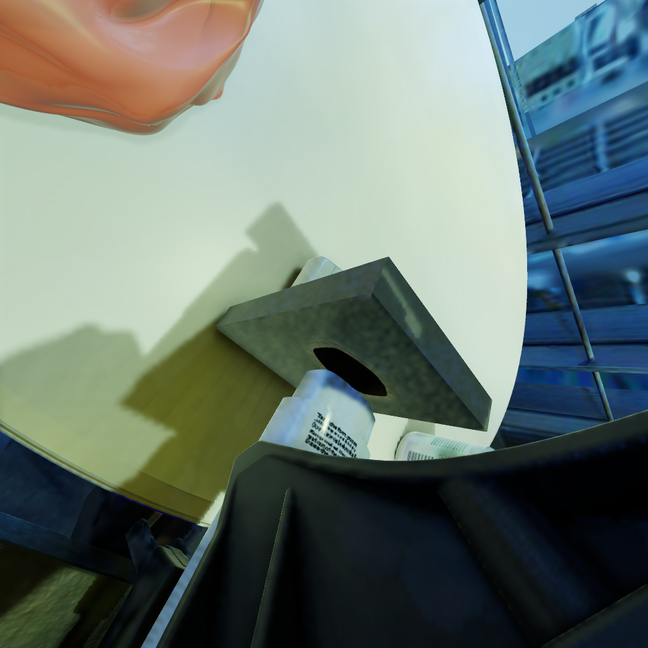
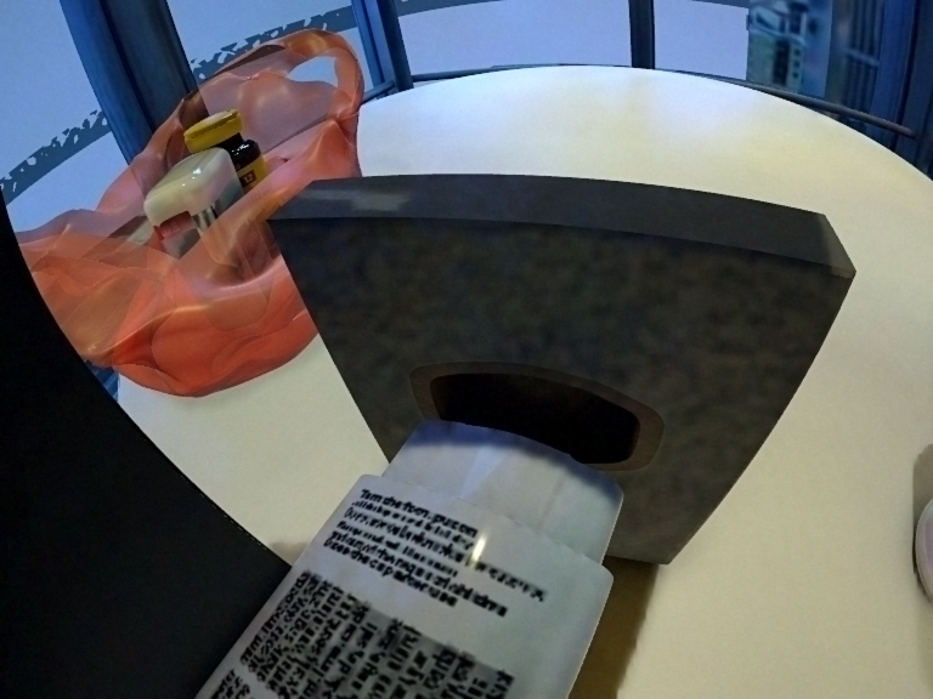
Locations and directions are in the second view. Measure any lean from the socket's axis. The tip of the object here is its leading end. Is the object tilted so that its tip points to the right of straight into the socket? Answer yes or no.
yes

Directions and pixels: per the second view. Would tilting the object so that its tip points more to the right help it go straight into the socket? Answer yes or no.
no

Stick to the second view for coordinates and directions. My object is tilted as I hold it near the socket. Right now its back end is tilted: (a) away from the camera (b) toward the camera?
b
